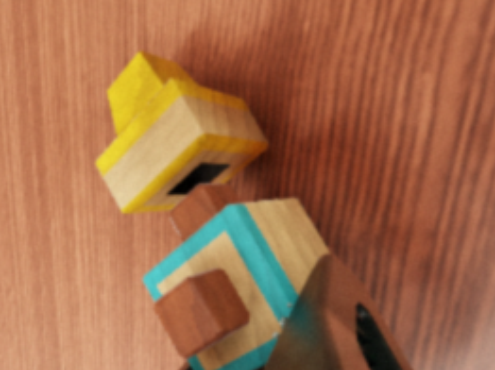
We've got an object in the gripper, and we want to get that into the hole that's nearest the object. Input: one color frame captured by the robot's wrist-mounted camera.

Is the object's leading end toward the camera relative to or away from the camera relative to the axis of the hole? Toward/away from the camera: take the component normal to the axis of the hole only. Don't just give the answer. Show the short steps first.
Leading end at (197, 196), hole at (198, 179)
Gap along the axis ≈ 5.9 mm
Pushed straight in, it lands at (186, 175)
Its miss has a component of 9.9 px toward the camera
Scale that way ≈ 1.38 px/mm
Offset = 9.9 / 1.38 = 7.2 mm
=> toward

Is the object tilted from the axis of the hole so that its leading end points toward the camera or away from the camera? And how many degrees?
away, 1°

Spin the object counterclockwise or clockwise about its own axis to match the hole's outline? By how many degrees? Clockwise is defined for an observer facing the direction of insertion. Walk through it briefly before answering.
Across its leading end, its midline runs from (180, 211) to (215, 179)
Matched to the hole, that would run from (180, 211) to (216, 179)
So it's rolled about 2° counterclockwise
=> clockwise, 2°

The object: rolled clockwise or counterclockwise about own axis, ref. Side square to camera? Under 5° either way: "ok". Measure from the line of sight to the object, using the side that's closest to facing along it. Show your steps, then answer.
Across its leading end, its midline runs from (180, 211) to (215, 179)
Square to the camera, that would run from (173, 210) to (221, 182)
So it's rolled about 33° counterclockwise
=> counterclockwise
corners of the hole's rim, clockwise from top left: (164, 195), (201, 162), (232, 164), (196, 194)
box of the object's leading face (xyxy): [162, 179, 231, 213]
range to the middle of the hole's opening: 12.4 cm
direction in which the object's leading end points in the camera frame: [-0.50, -0.86, 0.07]
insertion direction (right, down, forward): [-0.48, -0.88, 0.06]
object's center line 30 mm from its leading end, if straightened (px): (256, 303)
